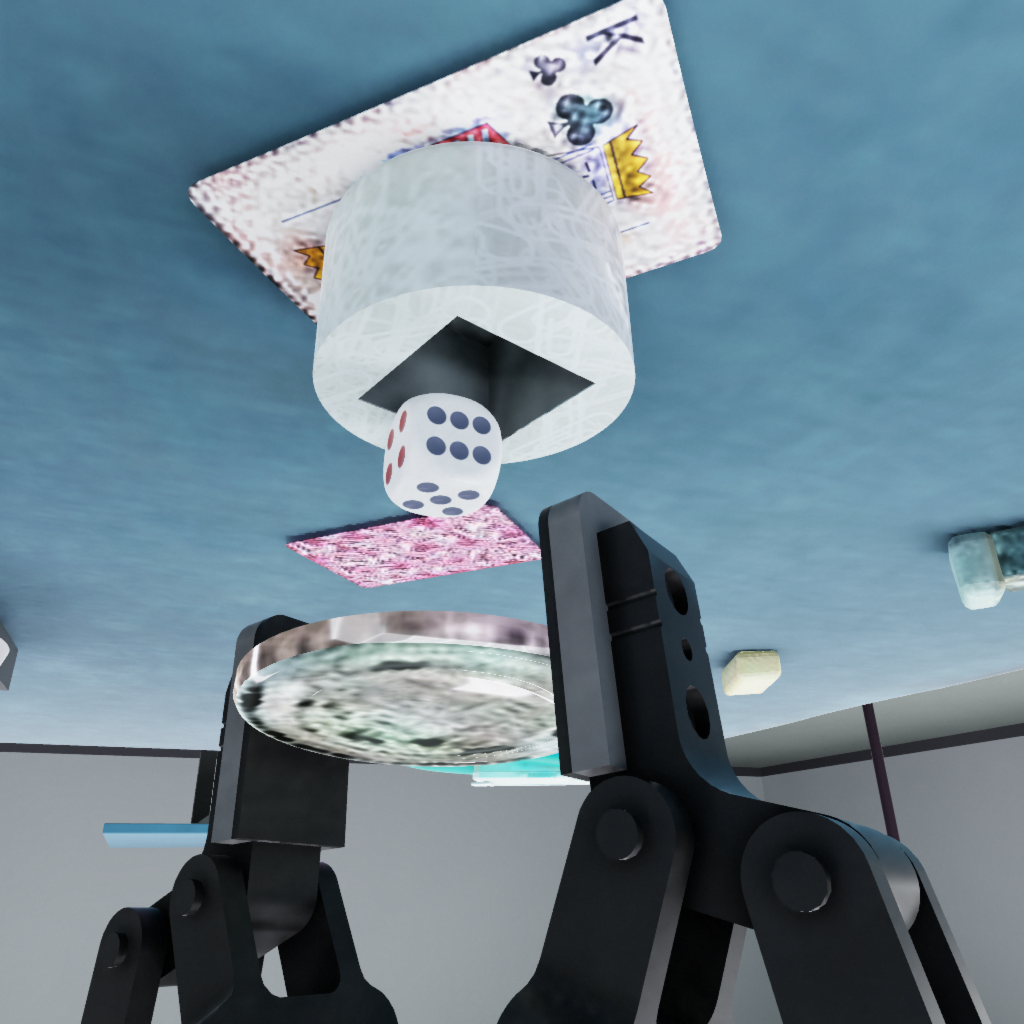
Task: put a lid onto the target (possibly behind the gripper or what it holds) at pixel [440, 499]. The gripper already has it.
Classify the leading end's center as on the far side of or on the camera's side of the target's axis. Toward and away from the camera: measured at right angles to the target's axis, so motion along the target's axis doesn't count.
Camera's side

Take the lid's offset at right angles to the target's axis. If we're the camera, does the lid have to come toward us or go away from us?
away from us

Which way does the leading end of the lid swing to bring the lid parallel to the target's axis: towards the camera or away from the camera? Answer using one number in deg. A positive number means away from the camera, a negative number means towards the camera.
-8

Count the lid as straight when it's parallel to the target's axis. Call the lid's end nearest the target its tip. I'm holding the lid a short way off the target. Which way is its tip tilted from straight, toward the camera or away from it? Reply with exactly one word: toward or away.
away

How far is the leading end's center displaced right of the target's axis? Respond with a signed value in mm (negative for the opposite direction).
-0.1

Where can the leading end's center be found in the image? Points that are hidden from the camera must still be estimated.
[435, 692]

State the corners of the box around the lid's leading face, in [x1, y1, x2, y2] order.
[236, 610, 627, 747]

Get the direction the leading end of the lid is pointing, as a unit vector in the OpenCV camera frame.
[-0.01, -0.84, 0.53]

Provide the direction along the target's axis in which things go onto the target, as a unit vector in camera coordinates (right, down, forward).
[-0.02, -0.91, 0.41]

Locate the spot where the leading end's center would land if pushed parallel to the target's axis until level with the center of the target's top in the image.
[439, 490]
